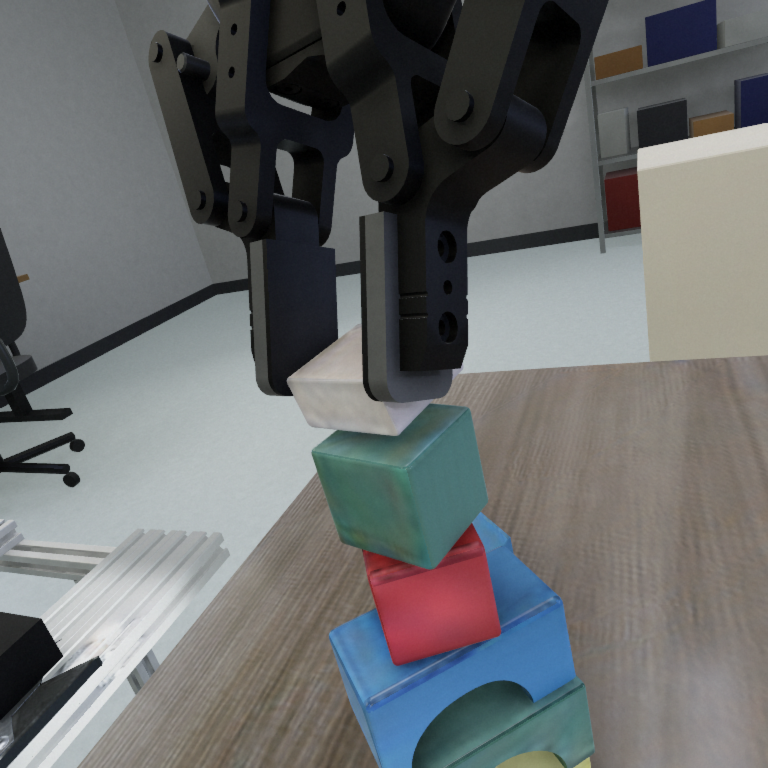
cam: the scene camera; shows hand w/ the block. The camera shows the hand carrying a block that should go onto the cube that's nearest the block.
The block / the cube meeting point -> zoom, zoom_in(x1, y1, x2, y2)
zoom_in(270, 240, 550, 520)
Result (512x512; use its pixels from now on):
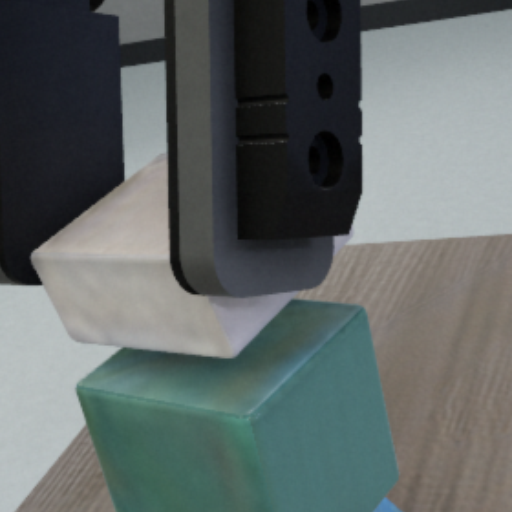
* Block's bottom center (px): x=213, y=291
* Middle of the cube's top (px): x=219, y=342
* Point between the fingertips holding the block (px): x=145, y=231
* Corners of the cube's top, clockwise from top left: x=65, y=384, x=196, y=284, x=372, y=301, x=250, y=418
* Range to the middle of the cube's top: 14.6 cm
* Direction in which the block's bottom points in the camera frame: [0.35, 0.84, 0.41]
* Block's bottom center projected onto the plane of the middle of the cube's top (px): x=221, y=323
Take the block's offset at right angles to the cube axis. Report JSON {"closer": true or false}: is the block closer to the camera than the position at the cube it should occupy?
{"closer": false}
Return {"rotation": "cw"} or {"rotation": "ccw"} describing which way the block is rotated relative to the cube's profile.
{"rotation": "cw"}
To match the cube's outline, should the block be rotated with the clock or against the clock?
against
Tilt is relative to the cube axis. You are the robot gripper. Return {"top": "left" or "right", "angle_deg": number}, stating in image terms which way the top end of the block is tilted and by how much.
{"top": "left", "angle_deg": 8}
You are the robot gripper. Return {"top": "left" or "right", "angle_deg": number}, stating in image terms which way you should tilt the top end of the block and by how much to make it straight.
{"top": "right", "angle_deg": 8}
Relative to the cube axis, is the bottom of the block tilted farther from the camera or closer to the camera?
Farther
